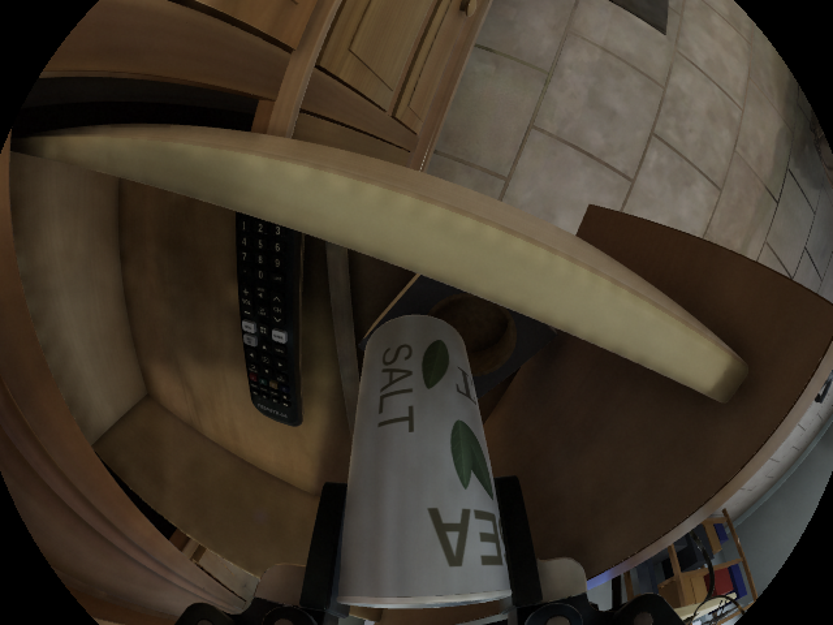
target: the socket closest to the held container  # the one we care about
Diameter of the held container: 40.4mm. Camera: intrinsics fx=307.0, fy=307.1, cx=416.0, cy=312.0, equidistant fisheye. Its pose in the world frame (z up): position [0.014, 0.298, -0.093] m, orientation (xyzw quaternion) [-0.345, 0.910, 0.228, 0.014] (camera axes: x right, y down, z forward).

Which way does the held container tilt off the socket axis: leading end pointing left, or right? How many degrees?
Left, 13°
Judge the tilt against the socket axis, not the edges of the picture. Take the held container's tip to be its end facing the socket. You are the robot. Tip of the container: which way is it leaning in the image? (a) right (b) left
b
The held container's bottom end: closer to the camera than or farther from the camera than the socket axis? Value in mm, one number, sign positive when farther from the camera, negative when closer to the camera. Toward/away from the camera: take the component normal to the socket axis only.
-0.7
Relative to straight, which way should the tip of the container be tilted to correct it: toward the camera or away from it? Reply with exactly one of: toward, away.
away
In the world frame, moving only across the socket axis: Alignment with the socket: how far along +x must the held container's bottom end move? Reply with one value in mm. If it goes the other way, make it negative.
-18.6
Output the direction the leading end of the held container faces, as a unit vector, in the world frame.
[0.26, 0.01, -0.97]
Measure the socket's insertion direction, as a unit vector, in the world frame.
[0.00, 0.00, -1.00]
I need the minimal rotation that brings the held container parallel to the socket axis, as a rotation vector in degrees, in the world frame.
[-1, 15, 0]
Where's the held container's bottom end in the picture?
[415, 353]
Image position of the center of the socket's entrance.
[469, 337]
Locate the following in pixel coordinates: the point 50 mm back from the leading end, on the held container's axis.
[419, 465]
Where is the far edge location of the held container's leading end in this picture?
[409, 387]
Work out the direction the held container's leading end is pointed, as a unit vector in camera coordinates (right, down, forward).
[-0.03, -0.55, 0.83]
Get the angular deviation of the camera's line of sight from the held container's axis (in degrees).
41°
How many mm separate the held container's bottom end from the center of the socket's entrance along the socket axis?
23.8 mm
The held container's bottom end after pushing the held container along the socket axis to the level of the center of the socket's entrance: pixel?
[424, 327]
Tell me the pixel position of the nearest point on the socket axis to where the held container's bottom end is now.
[466, 366]
